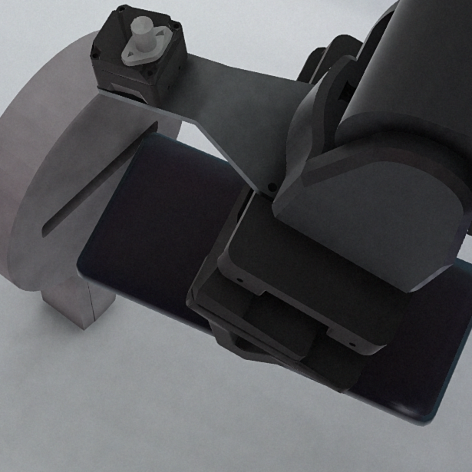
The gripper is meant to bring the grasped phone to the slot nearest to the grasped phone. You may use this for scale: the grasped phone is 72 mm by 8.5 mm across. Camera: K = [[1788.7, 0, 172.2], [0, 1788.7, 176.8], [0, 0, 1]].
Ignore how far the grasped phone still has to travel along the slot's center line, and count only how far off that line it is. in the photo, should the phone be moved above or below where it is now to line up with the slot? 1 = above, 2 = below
1

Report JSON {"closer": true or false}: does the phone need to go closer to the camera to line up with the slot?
{"closer": false}

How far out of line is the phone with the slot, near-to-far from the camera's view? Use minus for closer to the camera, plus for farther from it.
-2.7 mm

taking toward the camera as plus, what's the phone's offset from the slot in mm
+2.7 mm

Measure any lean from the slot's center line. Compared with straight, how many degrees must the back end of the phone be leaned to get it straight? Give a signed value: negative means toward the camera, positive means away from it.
-10°

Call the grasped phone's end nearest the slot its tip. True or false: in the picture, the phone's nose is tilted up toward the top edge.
False

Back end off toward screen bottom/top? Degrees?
Toward screen top, 12°

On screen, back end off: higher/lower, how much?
Higher, 12°
